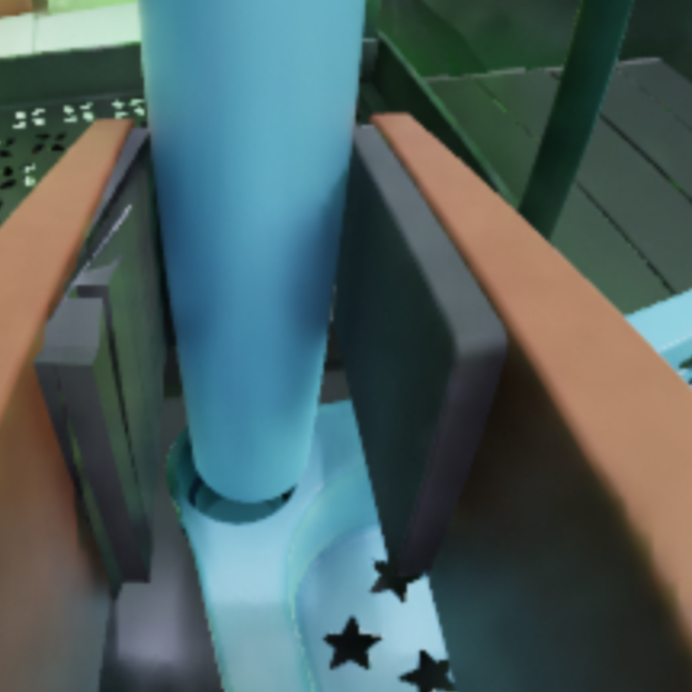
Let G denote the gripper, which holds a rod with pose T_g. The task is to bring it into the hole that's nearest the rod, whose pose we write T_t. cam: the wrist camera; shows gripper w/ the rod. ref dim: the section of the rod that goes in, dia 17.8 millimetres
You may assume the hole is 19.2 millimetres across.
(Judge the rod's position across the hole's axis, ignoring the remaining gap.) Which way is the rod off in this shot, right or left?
It's off to the right.

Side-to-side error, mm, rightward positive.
2.1 mm

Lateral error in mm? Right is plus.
2.1 mm

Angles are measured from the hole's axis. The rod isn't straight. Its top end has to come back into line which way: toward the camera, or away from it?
toward

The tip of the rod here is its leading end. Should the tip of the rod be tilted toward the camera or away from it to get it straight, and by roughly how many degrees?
Away from the camera, 8°
